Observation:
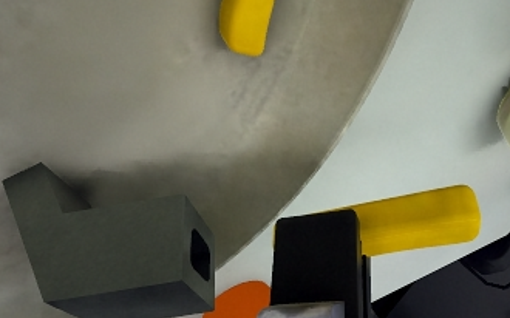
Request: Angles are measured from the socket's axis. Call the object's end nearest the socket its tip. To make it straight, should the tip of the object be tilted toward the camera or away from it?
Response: The tip should be tilted 12° toward the camera.
